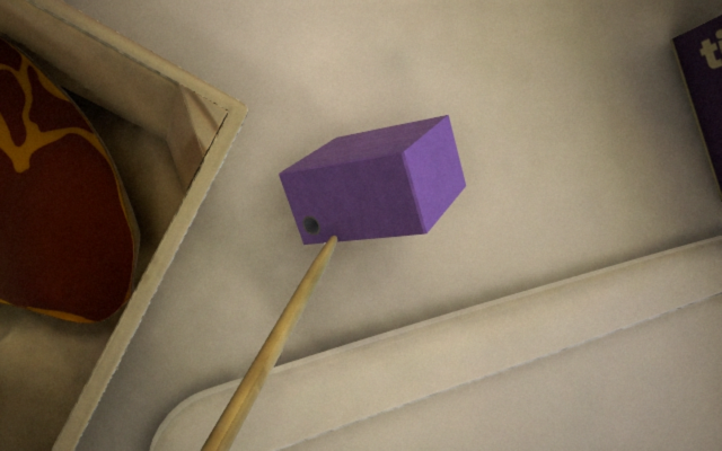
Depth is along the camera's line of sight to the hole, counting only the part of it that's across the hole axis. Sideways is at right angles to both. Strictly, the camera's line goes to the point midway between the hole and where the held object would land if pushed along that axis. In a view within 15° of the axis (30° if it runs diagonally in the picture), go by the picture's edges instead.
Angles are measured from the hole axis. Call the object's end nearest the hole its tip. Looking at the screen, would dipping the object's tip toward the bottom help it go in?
Yes
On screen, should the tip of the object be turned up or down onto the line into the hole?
down
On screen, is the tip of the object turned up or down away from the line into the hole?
up
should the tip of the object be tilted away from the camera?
no
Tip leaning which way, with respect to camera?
Away from the camera.
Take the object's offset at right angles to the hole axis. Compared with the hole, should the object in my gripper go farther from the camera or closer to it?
It should go farther from the camera.
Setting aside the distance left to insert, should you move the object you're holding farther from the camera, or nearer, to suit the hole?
Farther
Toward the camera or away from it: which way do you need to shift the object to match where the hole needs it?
Away
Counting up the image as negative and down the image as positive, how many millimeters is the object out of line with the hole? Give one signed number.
+8 mm
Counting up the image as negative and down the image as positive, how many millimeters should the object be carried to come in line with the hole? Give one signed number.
-8 mm
